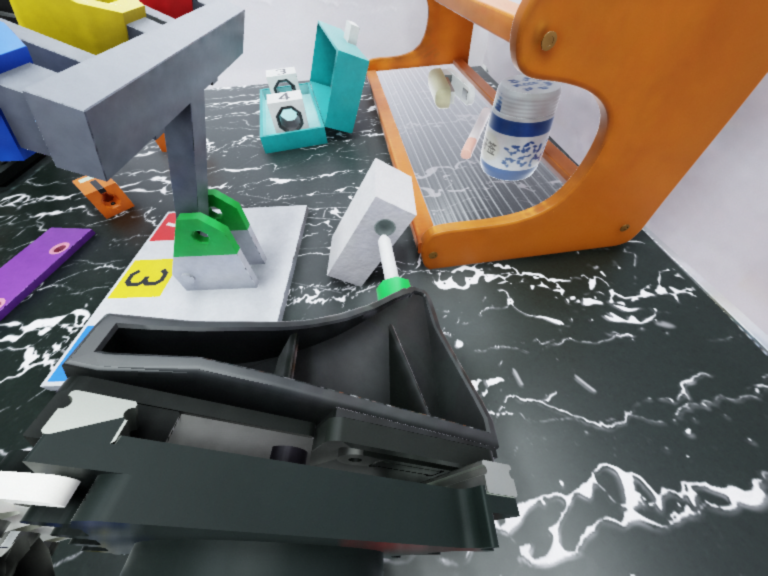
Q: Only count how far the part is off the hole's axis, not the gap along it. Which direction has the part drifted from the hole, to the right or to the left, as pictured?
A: It has drifted to the left.

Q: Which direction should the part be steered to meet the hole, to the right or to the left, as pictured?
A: It should be steered to the right.

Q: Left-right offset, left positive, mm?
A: 1.2 mm

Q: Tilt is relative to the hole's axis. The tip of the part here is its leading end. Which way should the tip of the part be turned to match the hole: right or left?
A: Right

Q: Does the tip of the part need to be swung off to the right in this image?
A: Yes.

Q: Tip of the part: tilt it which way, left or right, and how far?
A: 7° to the right

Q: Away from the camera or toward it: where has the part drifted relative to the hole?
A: Toward it

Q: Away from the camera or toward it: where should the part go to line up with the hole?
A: Away from it
